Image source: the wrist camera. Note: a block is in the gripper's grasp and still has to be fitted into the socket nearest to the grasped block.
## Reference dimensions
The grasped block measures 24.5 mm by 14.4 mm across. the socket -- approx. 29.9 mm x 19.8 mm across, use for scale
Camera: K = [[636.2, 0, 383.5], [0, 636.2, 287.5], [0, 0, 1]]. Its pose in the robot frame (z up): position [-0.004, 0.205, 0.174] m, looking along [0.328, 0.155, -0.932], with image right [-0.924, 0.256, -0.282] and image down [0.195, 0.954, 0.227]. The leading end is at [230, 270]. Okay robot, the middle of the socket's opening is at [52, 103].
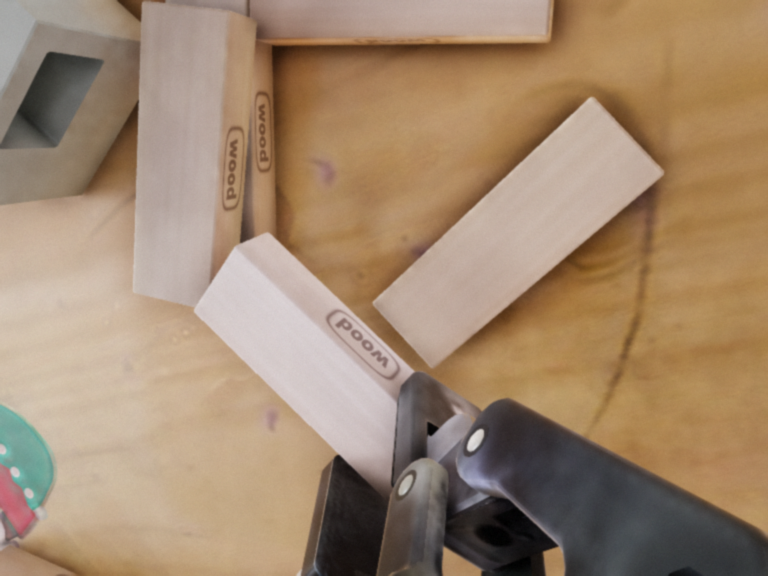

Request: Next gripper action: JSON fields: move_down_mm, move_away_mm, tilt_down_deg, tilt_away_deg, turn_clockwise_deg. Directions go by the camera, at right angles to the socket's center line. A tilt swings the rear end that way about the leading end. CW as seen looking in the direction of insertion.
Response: {"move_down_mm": -0.3, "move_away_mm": -0.4, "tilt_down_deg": -1, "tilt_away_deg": 1, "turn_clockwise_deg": 9}
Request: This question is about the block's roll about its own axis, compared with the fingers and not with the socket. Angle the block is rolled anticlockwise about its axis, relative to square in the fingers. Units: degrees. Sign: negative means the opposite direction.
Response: 9
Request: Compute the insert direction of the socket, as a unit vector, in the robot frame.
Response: [0.57, -0.82, 0.00]
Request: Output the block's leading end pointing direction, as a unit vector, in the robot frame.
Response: [0.56, -0.83, -0.03]
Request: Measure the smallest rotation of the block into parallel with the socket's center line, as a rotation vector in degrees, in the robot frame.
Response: [-1, -1, 0]
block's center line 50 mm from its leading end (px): [372, 408]
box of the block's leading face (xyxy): [191, 230, 268, 311]
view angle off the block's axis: 74°
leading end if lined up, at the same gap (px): [230, 269]
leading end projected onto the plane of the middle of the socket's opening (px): [52, 105]
